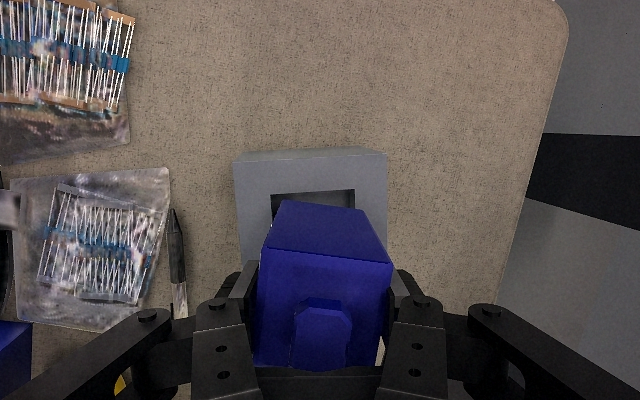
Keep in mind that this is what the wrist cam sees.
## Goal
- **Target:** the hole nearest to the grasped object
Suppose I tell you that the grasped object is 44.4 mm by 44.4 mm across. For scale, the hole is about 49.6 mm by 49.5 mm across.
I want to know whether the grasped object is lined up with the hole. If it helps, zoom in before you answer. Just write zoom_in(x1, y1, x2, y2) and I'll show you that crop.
zoom_in(190, 140, 450, 400)
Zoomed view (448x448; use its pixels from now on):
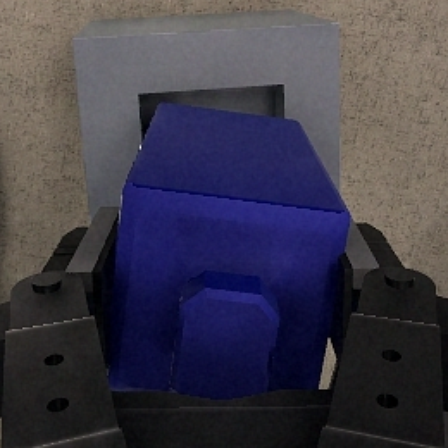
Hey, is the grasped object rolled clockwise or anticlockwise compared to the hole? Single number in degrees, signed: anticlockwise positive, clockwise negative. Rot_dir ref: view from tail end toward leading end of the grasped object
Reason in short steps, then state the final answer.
Across its leading end, its midline runs from (150, 169) to (289, 187)
Matched to the hole, that would run from (149, 182) to (289, 174)
So it's rolled about 11° clockwise
Answer: -11
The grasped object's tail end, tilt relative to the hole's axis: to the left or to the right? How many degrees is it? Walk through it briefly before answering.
Leading end at (219, 178)
50 mm back along its center line: (221, 245)
If it were straight, that would be at (243, 244)
The difference has a component of 20.9 px to the left
At about 4.18 px/mm, that's 20.9 / 4.18 = 5.0 mm
Its tail end leans asin(5.0 / 50) = 6° that way, so its leading end points to the right
Answer: left, 6°
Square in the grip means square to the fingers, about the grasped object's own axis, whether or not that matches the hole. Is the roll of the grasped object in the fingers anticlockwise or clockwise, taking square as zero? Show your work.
Across its leading end, its midline runs from (150, 169) to (289, 187)
Square in the fingers, that would run from (149, 179) to (289, 177)
So it's rolled about 9° clockwise
Answer: clockwise
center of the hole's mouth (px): (215, 159)
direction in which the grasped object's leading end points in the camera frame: [-0.01, -0.20, 0.98]
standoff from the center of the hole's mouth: 17.6 mm
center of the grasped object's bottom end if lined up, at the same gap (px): (221, 175)
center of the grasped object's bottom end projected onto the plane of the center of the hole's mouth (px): (214, 162)
